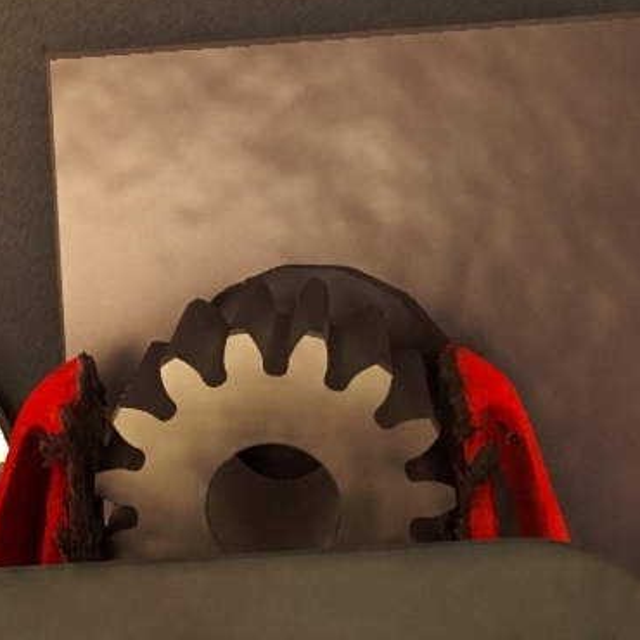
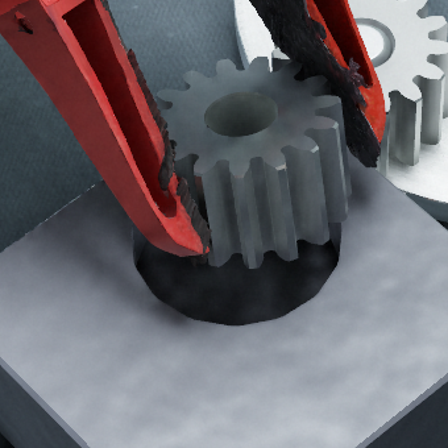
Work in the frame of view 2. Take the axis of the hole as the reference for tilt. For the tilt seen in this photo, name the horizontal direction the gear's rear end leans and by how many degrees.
Left, 5°
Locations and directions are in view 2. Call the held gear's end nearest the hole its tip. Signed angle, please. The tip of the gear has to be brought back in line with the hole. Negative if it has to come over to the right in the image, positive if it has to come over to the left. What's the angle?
5°
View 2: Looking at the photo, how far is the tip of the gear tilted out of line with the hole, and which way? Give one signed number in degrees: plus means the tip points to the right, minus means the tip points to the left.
5°
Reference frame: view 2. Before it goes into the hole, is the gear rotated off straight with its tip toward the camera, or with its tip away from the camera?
It's rotated with its tip toward the camera.
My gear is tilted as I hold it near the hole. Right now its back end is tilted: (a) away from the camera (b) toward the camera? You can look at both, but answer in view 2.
a
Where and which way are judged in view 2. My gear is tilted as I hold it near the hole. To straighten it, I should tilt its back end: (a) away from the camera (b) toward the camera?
b
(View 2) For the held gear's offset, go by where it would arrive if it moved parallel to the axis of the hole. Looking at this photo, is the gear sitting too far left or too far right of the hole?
It's sitting too far right.
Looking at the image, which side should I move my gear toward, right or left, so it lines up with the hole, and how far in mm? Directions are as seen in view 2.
Left, 4.4 mm
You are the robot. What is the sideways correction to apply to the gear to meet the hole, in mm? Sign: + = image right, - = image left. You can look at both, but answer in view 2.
-4.4 mm
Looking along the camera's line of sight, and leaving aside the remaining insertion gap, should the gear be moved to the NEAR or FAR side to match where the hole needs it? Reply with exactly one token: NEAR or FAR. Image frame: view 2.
NEAR
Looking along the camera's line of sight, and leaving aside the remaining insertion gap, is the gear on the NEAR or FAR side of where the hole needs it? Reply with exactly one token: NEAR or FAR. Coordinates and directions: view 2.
FAR
